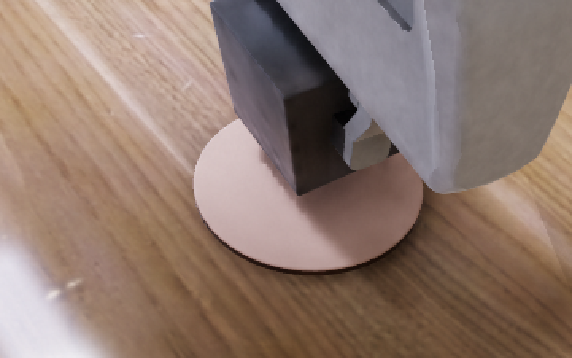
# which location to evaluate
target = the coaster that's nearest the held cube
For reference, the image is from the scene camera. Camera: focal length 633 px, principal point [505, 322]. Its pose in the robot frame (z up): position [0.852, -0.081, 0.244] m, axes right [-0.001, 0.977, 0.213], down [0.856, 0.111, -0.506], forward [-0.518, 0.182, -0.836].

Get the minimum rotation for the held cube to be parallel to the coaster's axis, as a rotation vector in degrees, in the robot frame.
[-1, -4, 0]

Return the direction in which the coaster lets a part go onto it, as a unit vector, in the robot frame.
[0.00, 0.00, -1.00]

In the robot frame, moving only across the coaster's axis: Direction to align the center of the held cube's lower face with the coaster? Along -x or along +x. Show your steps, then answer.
Move right ≈ -5.2 mm, along [-0.18, 0.98, 0.00]
Move to the far side ≈ -13.7 mm, along [-0.98, -0.18, 0.00]
x: -5.2 × -0.18 + -13.7 × -0.98 = 14.4 mm
Answer: +x

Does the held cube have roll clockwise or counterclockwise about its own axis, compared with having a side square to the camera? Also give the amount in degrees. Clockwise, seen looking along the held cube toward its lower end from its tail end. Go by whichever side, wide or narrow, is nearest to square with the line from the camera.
Counterclockwise, 28°

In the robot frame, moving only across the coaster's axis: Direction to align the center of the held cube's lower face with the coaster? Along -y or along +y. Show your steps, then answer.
Move right ≈ -5.2 mm, along [-0.18, 0.98, 0.00]
Move to the far side ≈ -13.7 mm, along [-0.98, -0.18, 0.00]
y: -5.2 × 0.98 + -13.7 × -0.18 = -2.6 mm
Answer: -y

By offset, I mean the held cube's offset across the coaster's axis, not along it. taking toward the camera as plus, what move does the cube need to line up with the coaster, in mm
+13.7 mm

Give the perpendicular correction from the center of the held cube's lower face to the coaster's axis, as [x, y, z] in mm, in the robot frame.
[14.4, -2.7, 0.0]

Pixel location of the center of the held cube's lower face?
[323, 130]

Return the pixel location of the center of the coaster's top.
[313, 179]

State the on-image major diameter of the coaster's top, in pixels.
231 px

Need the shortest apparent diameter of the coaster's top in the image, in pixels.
167 px

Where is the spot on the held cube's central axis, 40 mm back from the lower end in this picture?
[318, 55]

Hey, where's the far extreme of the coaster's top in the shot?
[310, 102]

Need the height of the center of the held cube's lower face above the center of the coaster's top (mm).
16.1 mm

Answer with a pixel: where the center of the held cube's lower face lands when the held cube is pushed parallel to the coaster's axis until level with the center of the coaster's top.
[324, 157]
